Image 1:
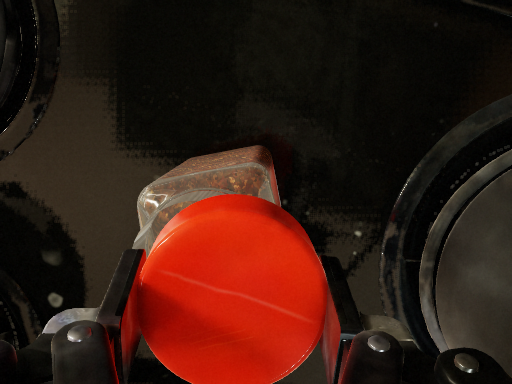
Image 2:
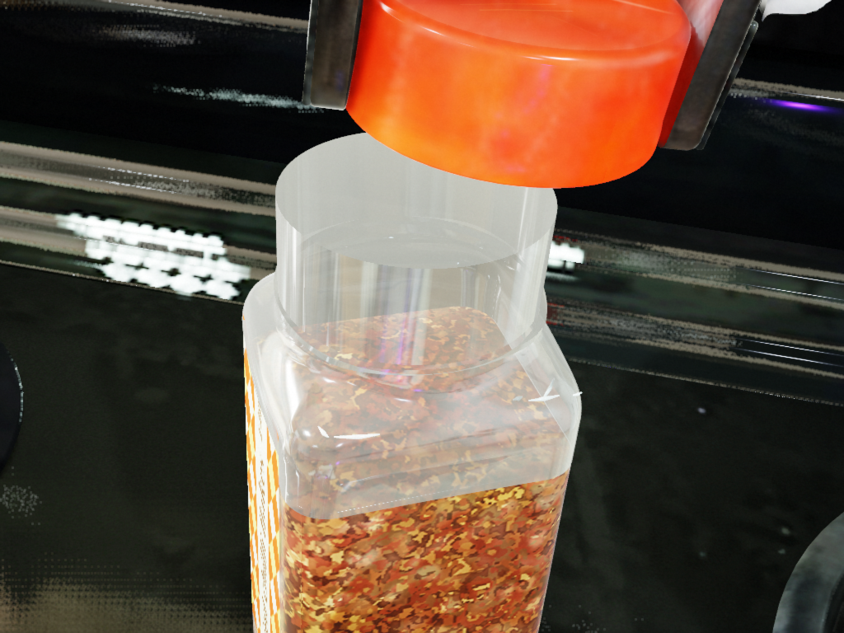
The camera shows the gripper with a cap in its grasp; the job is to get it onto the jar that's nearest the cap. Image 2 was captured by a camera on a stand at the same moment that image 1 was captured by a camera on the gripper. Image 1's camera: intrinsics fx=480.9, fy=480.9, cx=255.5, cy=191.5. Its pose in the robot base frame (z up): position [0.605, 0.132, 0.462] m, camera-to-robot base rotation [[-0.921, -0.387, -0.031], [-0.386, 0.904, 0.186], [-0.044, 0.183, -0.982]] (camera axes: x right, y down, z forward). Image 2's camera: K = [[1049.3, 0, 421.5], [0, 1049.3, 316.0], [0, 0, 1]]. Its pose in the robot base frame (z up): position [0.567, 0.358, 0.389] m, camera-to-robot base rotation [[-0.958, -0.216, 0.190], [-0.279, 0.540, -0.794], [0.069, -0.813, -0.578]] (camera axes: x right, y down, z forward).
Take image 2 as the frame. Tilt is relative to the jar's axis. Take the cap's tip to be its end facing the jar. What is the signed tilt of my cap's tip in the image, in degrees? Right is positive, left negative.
-5°
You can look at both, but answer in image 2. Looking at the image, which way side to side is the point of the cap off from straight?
Left
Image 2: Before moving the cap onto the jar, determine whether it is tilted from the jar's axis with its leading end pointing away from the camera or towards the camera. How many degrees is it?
0°
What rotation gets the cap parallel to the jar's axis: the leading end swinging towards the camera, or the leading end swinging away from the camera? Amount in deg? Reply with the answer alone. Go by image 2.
0°
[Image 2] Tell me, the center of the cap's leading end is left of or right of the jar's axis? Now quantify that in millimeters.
12.9 mm right
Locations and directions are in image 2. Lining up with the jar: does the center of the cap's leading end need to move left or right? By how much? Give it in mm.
12.9 mm left
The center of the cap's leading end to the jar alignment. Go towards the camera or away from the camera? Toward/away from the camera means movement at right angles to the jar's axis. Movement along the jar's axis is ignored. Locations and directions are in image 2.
towards
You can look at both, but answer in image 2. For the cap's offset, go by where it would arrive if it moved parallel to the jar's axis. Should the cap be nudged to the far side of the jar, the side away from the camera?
No
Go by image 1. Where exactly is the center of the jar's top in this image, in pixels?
x=198, y=269
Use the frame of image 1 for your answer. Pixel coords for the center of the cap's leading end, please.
x=233, y=276
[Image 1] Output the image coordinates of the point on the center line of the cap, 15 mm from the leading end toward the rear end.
x=232, y=295
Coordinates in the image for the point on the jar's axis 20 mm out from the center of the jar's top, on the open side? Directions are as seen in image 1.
x=188, y=290
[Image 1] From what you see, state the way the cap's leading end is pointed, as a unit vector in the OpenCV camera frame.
[-0.03, -0.20, 0.98]
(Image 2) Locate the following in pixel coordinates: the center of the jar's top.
x=417, y=191
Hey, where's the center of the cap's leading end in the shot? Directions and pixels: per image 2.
x=498, y=110
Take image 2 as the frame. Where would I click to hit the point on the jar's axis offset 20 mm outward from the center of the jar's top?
x=425, y=85
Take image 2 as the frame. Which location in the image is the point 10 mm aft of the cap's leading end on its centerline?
x=510, y=56
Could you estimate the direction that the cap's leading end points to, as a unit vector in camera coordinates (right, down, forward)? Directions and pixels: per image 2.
[-0.15, 0.80, 0.58]
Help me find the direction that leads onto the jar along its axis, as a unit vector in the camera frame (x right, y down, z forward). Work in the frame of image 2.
[-0.07, 0.81, 0.58]
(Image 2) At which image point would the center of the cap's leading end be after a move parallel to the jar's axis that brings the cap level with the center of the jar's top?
x=490, y=183
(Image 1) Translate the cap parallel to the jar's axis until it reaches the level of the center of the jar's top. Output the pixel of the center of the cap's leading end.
x=236, y=262
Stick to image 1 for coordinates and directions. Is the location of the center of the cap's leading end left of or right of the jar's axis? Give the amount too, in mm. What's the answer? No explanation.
11.9 mm right
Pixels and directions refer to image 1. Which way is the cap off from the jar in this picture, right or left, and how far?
Right, 11.9 mm
